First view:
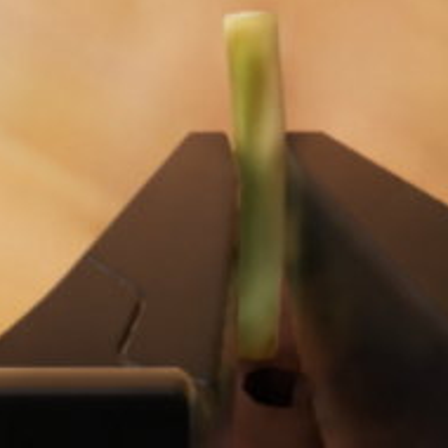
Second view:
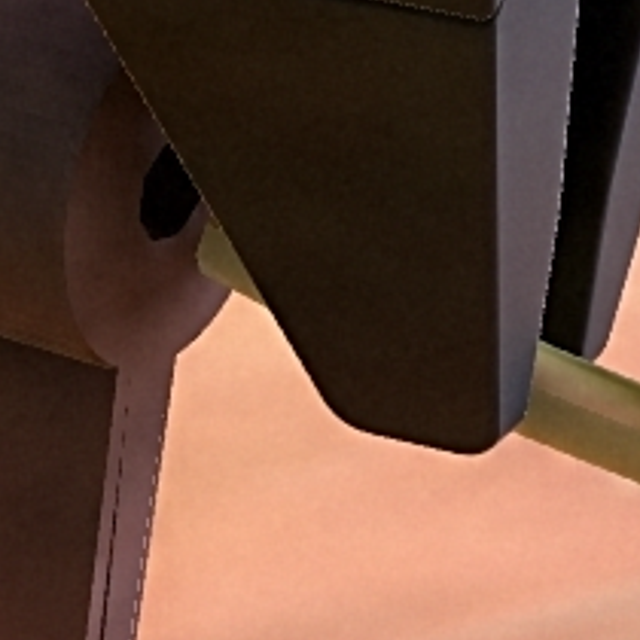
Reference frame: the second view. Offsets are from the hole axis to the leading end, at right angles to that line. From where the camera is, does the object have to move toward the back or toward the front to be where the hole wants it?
front

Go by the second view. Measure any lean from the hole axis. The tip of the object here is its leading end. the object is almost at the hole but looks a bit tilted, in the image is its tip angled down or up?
its tip is angled up.

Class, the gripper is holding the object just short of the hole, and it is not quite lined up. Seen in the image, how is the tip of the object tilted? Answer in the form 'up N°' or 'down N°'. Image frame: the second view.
up 8°

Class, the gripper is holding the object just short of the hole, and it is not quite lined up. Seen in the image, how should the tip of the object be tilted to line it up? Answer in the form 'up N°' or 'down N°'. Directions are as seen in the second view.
down 8°

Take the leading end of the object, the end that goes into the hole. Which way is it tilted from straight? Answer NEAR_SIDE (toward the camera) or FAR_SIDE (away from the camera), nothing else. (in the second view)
NEAR_SIDE

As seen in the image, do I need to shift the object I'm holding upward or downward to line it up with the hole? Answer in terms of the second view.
upward

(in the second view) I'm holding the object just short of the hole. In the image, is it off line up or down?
down

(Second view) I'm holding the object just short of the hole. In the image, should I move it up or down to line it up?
up
